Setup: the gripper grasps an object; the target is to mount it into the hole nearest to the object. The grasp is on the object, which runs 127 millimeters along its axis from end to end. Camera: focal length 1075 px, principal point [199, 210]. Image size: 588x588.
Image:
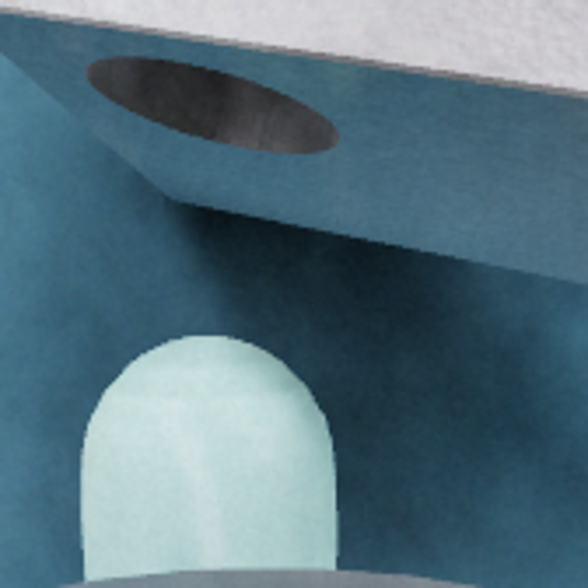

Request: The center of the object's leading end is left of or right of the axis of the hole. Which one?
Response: right

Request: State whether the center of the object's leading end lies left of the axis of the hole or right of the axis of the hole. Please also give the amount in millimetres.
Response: right, 6.8 mm

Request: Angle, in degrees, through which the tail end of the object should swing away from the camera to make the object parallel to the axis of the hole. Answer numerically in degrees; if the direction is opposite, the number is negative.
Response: -6

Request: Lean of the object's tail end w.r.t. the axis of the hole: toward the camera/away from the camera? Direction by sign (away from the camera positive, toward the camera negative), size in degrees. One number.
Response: 6

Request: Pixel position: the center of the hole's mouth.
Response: [211, 109]

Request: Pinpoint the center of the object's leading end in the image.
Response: [204, 335]

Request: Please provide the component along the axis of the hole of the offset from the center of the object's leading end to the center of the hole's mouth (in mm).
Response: 28.7 mm

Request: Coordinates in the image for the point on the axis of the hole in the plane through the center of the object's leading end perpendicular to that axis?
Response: [153, 320]

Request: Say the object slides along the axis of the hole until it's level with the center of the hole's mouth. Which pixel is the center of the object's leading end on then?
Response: [260, 126]

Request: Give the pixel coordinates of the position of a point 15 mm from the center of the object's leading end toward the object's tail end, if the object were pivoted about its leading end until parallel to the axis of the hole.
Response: [173, 451]

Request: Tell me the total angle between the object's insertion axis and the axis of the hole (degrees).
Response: 17 degrees
